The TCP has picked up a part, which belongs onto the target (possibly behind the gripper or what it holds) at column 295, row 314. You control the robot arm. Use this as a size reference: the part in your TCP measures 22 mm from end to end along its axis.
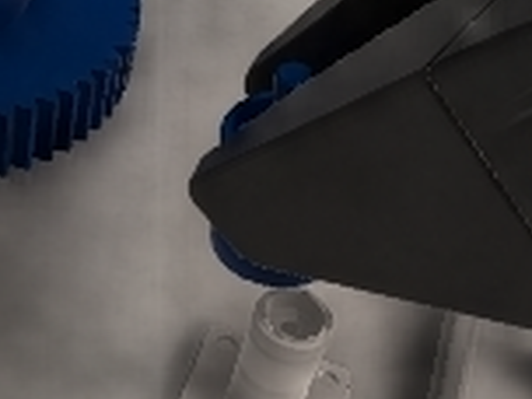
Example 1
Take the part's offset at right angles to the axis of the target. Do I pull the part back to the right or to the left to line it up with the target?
right
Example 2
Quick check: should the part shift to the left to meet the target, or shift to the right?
It should shift to the right.
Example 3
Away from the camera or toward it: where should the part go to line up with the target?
Toward it
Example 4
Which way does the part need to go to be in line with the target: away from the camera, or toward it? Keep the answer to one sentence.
It needs to go toward the camera.
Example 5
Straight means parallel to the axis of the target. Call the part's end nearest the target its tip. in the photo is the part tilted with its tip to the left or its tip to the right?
right
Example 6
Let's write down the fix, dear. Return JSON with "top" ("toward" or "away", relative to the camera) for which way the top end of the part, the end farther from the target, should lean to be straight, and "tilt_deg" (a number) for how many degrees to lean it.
{"top": "away", "tilt_deg": 3}
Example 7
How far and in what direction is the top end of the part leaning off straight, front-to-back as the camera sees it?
3° toward the camera
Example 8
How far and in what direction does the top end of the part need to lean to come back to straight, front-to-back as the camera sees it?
3° away from the camera
